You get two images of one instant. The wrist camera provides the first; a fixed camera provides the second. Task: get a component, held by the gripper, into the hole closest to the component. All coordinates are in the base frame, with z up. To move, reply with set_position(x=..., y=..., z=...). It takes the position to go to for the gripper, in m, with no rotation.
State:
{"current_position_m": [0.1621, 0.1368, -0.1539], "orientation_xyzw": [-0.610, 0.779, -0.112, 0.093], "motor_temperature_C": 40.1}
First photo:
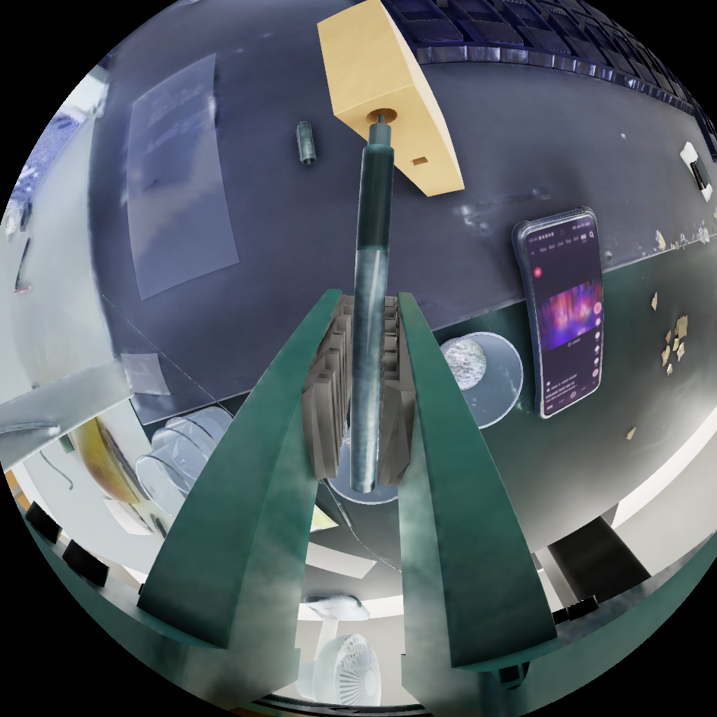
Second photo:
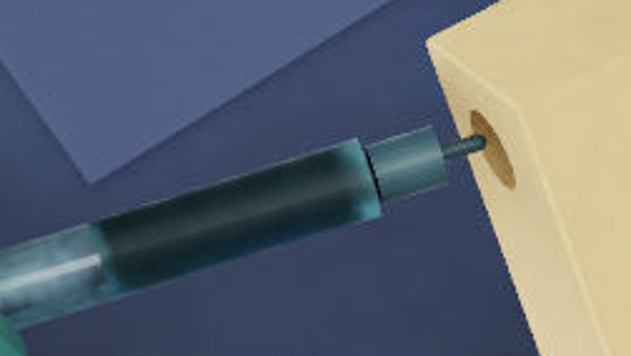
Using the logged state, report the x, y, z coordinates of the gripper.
[0.1621, 0.1368, -0.1539]
